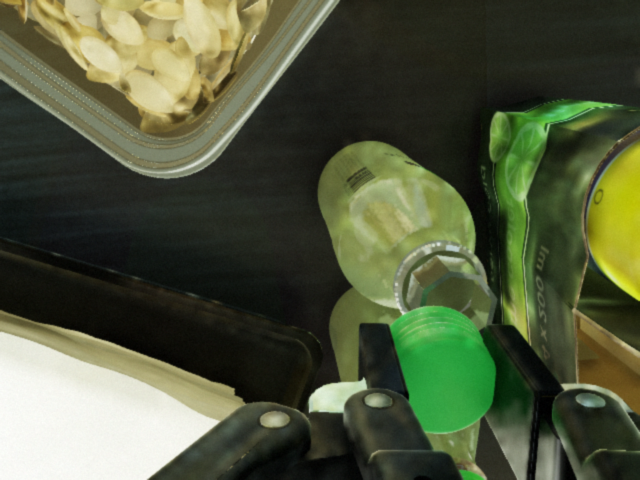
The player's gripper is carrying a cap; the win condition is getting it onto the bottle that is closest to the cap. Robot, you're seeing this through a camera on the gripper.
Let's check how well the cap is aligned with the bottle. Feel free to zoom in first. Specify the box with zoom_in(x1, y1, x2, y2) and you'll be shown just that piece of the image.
zoom_in(310, 250, 530, 470)
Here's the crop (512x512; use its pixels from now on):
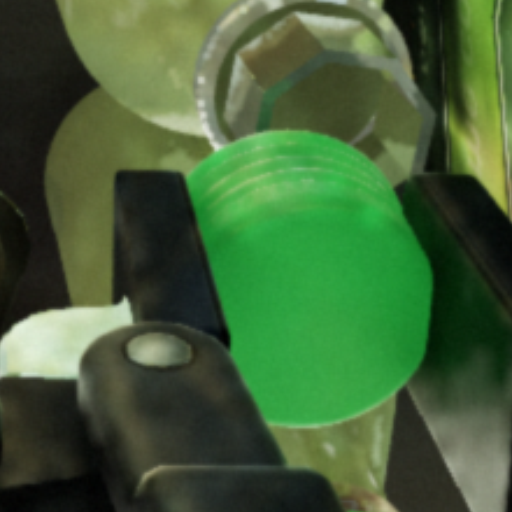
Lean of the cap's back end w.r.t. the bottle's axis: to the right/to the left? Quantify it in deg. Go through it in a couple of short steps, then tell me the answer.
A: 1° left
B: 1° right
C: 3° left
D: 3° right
Leading end at [278, 235]
10 mm back along its center line: [295, 279]
If it were straight, that would be at [300, 274]
The difference has a component of 4.9 px to the left
At about 9.74 px/mm, that's 4.9 / 9.74 = 0.5 mm
Its back end leans asin(0.5 / 10) = 3° that way, so its leading end points to the right
Final answer: C
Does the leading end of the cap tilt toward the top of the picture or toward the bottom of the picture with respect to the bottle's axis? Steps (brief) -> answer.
Leading end at [278, 235]
10 mm back along its center line: [295, 279]
If it were straight, that would be at [300, 274]
The difference has a component of 4.6 px toward the bottom of the picture
At about 9.11 px/mm, that's 4.6 / 9.11 = 0.5 mm
Its back end leans asin(0.5 / 10) = 3° that way, so its leading end points toward the top of the picture
Final answer: up
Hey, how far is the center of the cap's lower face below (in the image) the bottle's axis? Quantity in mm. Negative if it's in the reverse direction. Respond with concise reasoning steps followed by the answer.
Leading end at [278, 235], bottle at [343, 138]
Gap along the axis ≈ 2.5 mm
Pushed straight on, it lands at [273, 225]
Its miss has a component of 85.3 px toward the bottom of the picture
Scale that way ≈ 8.67 px/mm
Offset = 85.3 / 8.67 = 9.8 mm
Final answer: 9.8
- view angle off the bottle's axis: 25°
